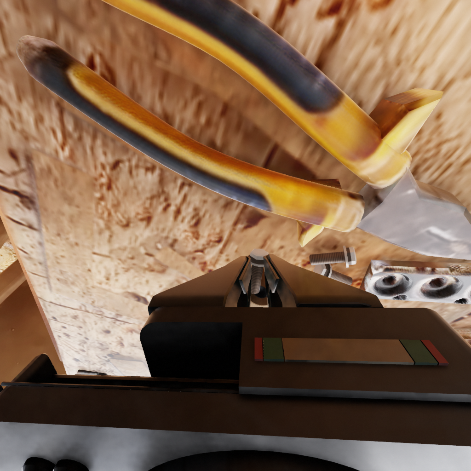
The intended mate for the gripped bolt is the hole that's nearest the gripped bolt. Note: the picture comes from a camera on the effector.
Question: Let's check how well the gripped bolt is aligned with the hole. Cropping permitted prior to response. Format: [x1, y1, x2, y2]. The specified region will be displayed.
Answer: [190, 230, 290, 330]
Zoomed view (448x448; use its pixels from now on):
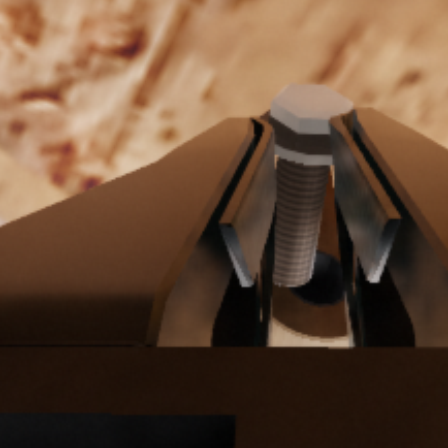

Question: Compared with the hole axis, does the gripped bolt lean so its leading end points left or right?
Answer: Right

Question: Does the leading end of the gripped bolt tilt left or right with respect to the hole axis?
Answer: Right

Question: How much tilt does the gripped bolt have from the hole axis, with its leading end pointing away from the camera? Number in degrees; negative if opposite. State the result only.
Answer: -18.4

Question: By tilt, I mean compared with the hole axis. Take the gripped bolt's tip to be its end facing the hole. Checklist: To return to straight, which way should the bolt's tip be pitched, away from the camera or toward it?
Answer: The tip should be pitched 18.4° away from the camera.

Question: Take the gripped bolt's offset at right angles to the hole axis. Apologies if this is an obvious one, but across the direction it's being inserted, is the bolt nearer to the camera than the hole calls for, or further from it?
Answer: nearer

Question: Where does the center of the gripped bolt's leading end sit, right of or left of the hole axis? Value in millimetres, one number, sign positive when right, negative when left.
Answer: -4.4

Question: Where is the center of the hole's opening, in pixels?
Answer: [318, 278]

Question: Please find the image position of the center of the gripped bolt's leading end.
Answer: [285, 274]

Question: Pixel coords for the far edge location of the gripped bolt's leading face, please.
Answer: [290, 260]

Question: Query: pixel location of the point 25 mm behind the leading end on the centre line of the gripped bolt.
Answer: [312, 107]

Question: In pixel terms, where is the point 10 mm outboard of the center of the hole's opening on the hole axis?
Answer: [331, 232]

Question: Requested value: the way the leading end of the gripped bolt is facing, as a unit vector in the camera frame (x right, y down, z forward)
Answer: [-0.10, 0.92, 0.37]

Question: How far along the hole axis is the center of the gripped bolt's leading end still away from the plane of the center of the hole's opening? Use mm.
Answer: 2.9 mm

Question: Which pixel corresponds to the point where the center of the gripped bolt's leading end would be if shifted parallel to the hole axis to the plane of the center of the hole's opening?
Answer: [282, 287]

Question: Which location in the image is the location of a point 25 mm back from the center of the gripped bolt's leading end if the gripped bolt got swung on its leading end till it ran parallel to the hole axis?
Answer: [317, 147]
